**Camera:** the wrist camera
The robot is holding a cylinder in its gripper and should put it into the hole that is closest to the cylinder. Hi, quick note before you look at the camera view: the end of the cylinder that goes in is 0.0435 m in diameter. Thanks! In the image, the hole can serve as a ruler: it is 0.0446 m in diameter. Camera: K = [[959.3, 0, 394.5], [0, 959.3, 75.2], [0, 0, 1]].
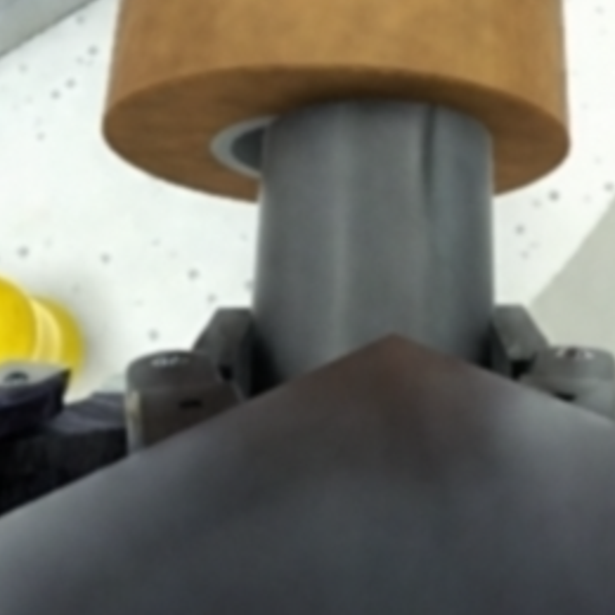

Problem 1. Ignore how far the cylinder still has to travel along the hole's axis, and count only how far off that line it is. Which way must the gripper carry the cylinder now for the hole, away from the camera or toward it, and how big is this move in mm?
Away from the camera, 16.5 mm.

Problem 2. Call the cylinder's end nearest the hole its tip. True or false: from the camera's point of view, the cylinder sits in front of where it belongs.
True

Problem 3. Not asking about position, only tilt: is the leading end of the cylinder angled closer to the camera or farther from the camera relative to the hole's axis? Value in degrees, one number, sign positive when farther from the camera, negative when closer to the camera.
0

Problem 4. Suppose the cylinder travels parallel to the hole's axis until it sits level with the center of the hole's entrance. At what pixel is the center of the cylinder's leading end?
[378, 131]

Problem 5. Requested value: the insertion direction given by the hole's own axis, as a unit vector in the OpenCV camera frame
[0.02, -0.93, 0.38]

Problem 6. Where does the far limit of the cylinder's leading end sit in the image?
[374, 171]

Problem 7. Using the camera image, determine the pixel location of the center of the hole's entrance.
[338, 155]

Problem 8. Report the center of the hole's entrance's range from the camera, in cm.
20.1 cm

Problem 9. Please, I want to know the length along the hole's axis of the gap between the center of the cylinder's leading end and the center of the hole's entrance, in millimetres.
1.5 mm

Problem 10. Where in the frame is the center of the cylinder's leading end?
[377, 138]

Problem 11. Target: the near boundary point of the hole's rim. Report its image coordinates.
[337, 119]
